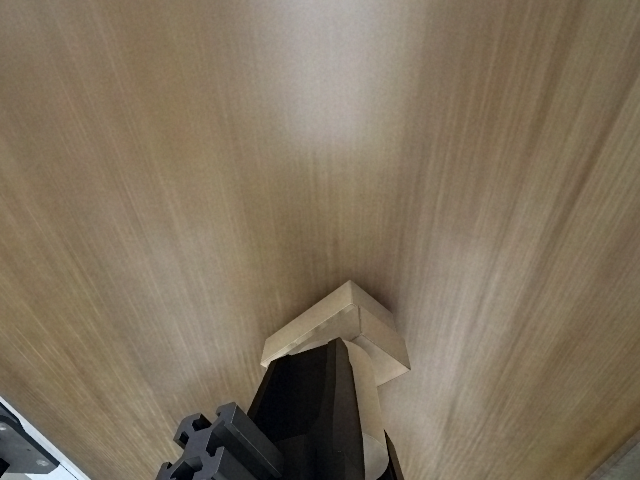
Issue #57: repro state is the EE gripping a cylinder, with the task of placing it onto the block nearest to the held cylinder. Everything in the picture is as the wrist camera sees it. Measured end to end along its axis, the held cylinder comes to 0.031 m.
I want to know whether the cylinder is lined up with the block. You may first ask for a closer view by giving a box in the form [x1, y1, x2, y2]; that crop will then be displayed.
[120, 120, 480, 480]
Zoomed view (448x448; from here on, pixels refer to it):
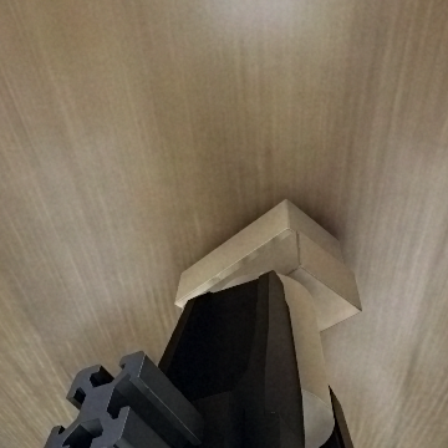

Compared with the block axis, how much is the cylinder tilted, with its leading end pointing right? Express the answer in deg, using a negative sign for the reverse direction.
-1

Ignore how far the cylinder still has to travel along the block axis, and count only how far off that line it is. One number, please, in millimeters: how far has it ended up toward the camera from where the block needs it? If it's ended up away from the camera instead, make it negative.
+22 mm

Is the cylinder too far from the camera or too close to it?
Too close to the camera, by 22 mm.

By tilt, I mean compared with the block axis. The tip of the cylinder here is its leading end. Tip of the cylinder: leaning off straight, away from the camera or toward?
Away
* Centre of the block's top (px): (263, 328)
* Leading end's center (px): (265, 308)
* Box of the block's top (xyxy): [173, 265, 364, 375]
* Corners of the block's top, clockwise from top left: (173, 342), (300, 265), (364, 311), (235, 375)
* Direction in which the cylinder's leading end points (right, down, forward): [0.02, -0.45, 0.89]
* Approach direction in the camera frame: [0.04, -0.55, 0.83]
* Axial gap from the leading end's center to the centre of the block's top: 7 mm
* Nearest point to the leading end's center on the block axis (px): (263, 349)
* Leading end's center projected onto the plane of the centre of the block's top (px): (265, 286)
